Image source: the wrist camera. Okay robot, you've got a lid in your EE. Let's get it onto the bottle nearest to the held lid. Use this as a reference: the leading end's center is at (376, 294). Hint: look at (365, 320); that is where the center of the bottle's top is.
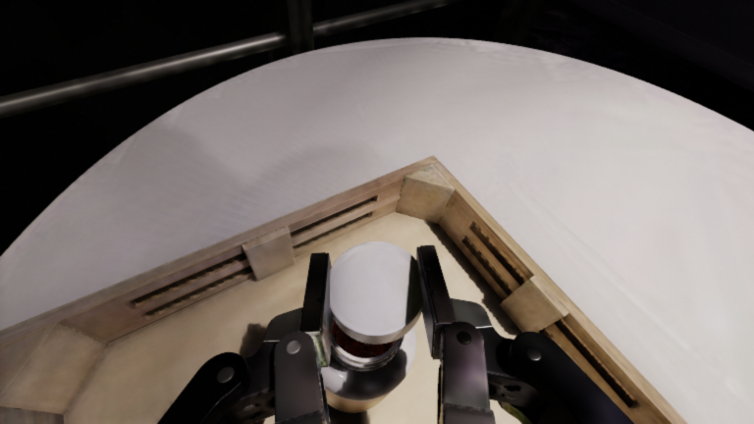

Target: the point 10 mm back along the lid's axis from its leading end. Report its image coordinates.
(375, 285)

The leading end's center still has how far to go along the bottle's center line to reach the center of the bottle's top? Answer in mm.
12.4 mm

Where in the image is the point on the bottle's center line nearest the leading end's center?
(368, 310)

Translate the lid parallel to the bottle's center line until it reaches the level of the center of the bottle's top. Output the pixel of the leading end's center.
(373, 305)

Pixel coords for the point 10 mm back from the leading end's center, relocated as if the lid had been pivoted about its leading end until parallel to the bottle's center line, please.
(379, 285)

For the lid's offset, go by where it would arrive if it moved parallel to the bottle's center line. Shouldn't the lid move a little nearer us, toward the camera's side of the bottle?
Yes

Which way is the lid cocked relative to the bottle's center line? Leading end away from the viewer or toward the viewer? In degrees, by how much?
away, 2°

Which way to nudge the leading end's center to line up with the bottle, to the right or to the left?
left

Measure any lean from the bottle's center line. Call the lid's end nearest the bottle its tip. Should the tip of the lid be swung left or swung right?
It should be swung left.

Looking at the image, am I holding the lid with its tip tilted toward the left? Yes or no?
No
